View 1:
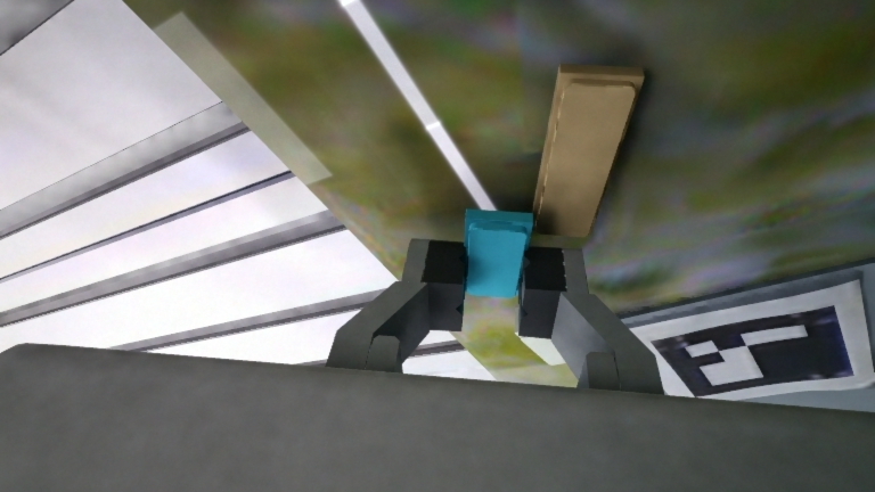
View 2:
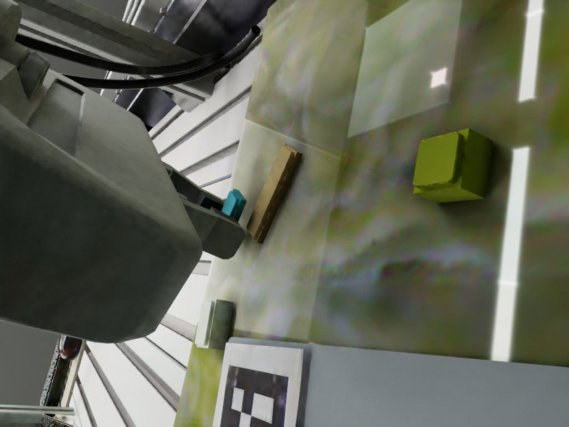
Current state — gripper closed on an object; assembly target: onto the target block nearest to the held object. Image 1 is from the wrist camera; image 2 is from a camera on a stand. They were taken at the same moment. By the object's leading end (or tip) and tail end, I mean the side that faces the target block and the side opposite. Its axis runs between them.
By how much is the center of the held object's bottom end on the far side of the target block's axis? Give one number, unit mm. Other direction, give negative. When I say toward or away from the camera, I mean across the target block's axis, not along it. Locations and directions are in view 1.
23.4
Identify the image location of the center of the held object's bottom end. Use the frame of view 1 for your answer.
(494, 250)
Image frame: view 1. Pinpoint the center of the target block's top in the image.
(578, 172)
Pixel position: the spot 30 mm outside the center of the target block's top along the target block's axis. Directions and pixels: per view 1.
(585, 284)
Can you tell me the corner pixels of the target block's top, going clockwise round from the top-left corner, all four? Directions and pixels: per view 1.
(563, 83), (639, 86), (588, 238), (533, 234)
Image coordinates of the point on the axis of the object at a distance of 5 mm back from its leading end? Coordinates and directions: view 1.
(494, 266)
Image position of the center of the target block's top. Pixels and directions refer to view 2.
(267, 191)
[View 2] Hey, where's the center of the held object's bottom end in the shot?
(231, 222)
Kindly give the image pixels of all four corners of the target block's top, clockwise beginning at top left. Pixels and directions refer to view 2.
(281, 144), (292, 151), (253, 239), (245, 227)
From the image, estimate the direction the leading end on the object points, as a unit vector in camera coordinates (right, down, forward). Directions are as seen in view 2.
[0.85, 0.25, 0.47]
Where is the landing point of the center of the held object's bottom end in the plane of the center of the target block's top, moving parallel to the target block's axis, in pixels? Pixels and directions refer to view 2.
(238, 224)
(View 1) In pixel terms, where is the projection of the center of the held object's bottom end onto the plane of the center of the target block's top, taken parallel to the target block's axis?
(495, 238)
